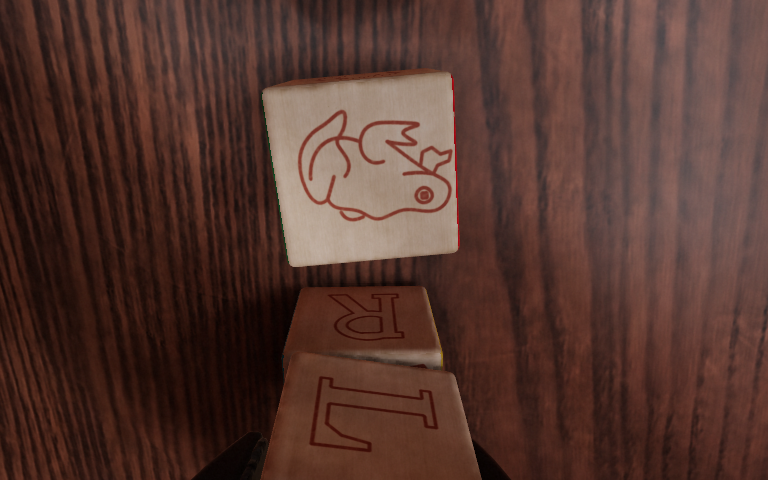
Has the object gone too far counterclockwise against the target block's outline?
No
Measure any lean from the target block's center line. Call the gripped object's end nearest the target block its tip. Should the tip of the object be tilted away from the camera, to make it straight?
Yes
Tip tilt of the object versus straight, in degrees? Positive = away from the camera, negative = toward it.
-2°
